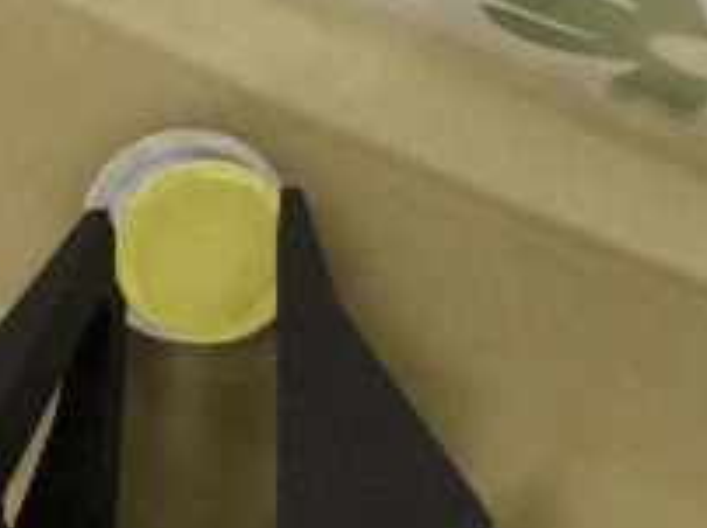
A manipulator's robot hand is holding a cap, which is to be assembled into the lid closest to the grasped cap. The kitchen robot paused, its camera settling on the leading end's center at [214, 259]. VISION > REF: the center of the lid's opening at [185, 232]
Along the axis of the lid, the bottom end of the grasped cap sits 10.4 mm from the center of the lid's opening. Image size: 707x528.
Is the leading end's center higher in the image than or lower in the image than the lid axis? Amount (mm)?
lower, 6.5 mm

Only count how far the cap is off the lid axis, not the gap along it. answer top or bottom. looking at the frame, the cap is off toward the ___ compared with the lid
bottom

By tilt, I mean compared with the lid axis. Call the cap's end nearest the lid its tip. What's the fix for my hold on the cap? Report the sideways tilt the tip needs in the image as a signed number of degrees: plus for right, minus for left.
-5°

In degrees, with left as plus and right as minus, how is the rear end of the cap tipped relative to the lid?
+5°

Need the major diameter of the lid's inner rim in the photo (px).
206 px

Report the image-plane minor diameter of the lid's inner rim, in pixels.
197 px

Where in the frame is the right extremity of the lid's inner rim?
[289, 226]

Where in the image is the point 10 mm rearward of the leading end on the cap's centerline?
[202, 247]

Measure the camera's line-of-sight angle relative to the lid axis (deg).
11 degrees

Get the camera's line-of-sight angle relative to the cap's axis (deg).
16 degrees

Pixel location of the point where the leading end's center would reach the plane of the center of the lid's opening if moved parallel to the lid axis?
[220, 265]

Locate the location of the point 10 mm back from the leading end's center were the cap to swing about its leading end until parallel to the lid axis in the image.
[208, 252]

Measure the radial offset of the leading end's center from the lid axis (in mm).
9.0 mm
